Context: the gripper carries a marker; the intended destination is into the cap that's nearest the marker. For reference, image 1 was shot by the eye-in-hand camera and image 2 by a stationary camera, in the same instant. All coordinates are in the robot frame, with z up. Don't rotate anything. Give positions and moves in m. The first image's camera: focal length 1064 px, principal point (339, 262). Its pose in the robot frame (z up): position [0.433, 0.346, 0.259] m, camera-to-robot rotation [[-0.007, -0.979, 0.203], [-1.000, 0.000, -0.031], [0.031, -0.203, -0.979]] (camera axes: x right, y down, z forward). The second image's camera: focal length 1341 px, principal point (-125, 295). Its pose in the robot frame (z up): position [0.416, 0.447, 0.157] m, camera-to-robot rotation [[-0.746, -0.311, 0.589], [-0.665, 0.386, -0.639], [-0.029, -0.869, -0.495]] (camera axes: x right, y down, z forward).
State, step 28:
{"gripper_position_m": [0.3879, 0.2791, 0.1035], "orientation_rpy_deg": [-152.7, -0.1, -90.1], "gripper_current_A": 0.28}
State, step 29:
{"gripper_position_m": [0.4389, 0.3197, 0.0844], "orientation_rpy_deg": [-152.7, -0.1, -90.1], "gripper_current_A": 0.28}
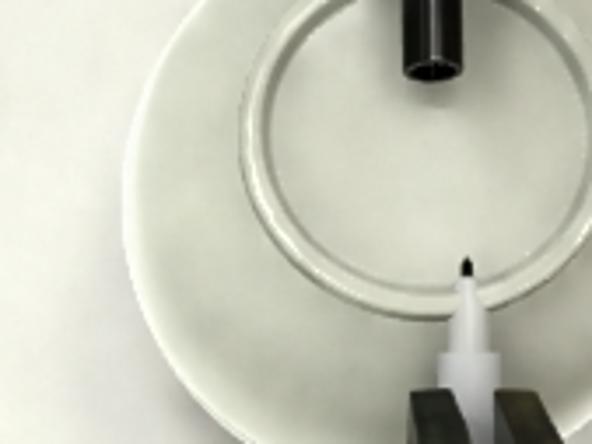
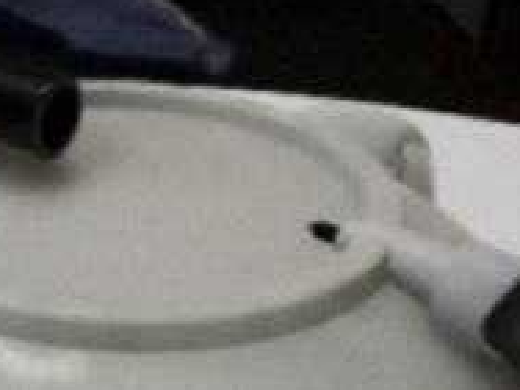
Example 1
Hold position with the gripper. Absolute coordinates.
[0.4389, 0.3197, 0.0844]

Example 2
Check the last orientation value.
[-152.7, -0.1, -90.1]
